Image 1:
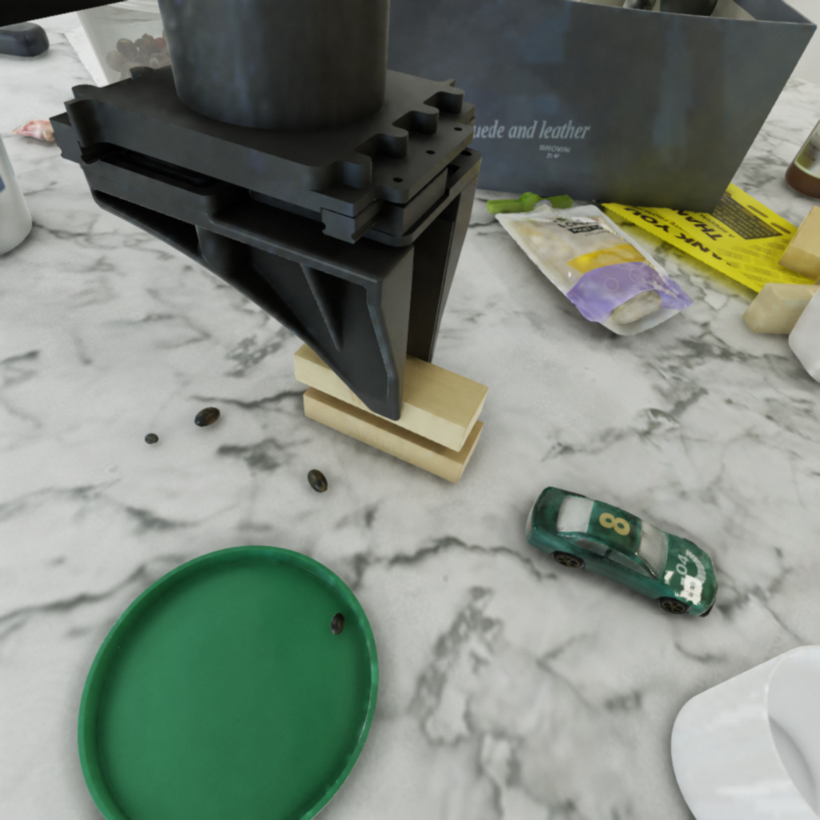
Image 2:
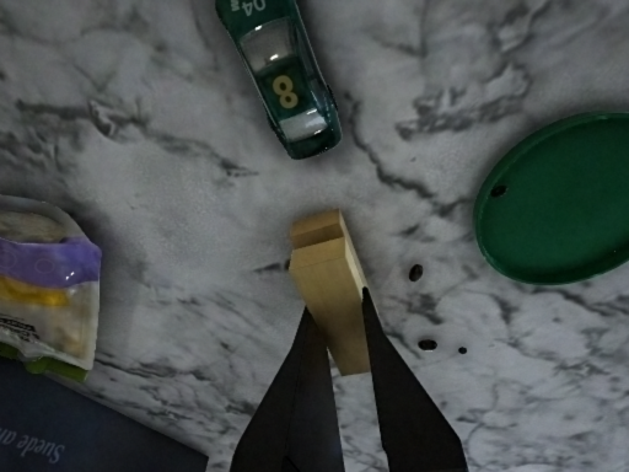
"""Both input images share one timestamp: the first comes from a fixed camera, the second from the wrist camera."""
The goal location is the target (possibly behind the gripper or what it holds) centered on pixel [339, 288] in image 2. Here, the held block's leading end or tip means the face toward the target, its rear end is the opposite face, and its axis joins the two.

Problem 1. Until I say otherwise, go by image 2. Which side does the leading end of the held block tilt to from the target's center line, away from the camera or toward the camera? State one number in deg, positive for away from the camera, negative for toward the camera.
-0.4
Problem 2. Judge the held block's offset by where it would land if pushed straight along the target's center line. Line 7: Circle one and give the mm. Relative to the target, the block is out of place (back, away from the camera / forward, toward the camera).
Back, away from the camera, 2.0 mm
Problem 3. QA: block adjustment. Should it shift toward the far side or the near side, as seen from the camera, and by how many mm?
Near side, 2.0 mm
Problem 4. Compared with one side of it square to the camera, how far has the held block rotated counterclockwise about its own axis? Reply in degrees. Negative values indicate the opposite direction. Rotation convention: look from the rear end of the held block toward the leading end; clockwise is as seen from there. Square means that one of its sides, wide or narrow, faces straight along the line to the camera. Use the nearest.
17.3
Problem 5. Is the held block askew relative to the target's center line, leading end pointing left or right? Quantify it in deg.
1.2 deg right
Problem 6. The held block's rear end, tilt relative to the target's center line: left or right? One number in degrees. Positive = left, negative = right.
1.2
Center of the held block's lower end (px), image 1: [388, 395]
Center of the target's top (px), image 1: [393, 408]
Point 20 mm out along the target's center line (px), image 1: [397, 376]
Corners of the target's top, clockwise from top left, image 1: [332, 357], [485, 422], [463, 466], [301, 394]
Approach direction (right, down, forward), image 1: [-0.10, 0.64, 0.76]
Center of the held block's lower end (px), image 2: [343, 302]
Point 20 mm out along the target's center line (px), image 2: [339, 316]
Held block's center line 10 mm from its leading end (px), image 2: [343, 317]
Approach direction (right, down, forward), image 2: [0.05, -0.53, 0.84]
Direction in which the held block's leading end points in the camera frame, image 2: [0.07, -0.54, 0.84]
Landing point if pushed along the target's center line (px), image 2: [342, 291]
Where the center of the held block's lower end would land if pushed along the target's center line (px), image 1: [386, 408]
